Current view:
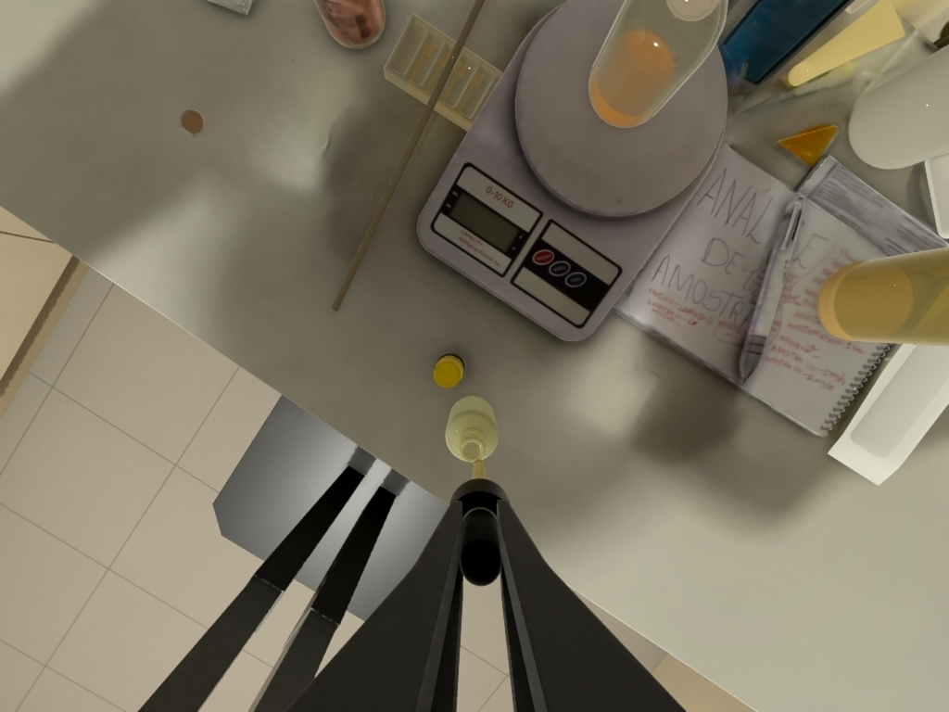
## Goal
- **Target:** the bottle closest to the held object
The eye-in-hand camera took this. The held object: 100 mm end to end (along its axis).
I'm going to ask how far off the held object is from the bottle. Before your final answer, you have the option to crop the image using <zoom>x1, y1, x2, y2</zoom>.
<zoom>430, 410, 530, 510</zoom>
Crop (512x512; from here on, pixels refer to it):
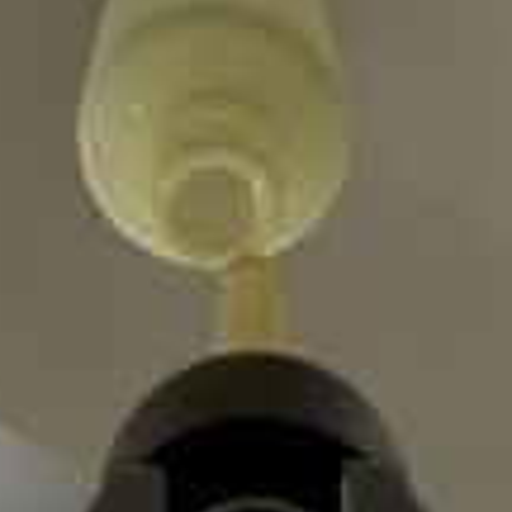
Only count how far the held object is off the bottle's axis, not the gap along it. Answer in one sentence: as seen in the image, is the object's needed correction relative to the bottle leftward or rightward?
Its needed correction is leftward.
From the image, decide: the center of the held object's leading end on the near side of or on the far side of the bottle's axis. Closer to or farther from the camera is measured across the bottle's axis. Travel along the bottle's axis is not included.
Near side
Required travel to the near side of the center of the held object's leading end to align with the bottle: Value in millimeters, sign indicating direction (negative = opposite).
-4.2
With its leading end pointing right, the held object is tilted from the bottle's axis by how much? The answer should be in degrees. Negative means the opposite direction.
0.7
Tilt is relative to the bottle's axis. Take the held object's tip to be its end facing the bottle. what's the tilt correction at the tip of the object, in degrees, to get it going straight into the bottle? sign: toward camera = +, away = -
+8.6°
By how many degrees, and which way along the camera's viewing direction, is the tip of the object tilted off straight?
8.6° away from the camera
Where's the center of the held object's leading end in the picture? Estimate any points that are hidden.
[249, 271]
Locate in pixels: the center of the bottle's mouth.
[216, 208]
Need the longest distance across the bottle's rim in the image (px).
87 px
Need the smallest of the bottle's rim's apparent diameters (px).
83 px
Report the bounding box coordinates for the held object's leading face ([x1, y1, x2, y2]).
[225, 246, 274, 296]
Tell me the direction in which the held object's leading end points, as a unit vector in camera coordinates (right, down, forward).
[0.01, 0.05, 1.00]
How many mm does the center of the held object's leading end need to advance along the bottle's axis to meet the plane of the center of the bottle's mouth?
28.5 mm
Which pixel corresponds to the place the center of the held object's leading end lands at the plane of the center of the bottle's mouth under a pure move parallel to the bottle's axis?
[245, 175]
